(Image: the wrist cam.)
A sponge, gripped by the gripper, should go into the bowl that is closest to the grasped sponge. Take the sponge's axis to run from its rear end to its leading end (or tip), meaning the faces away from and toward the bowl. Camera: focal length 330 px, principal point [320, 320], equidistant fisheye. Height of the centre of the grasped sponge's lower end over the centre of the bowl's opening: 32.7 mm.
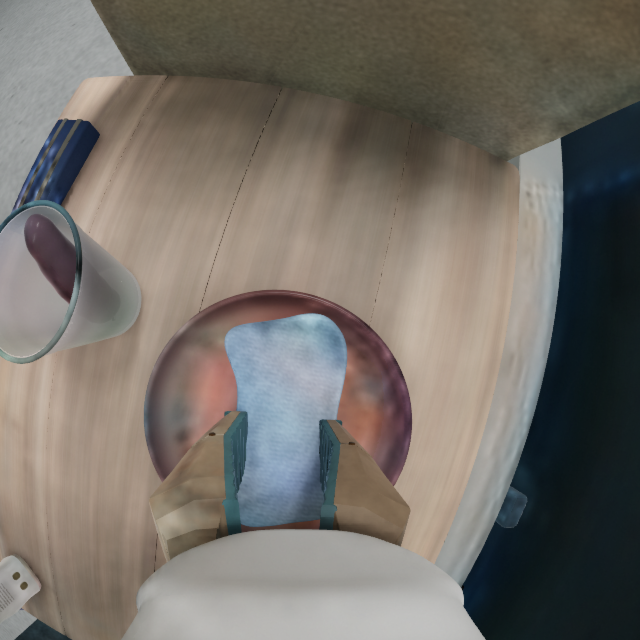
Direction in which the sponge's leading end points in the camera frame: [-0.09, 0.25, 0.97]
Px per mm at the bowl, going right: 1.4
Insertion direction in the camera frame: [-0.09, 0.06, 0.99]
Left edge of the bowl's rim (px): [146, 426]
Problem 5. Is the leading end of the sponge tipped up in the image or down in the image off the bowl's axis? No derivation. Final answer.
Down
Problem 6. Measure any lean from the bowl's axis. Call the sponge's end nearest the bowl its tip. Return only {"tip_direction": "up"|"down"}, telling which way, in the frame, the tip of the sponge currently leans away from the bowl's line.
{"tip_direction": "down"}
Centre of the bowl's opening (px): [275, 433]
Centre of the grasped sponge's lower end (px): [285, 420]
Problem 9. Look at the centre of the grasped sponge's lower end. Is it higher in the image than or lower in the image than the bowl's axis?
Higher
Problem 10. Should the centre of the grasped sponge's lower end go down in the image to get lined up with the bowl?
Yes
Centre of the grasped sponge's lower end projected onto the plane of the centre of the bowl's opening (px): [286, 409]
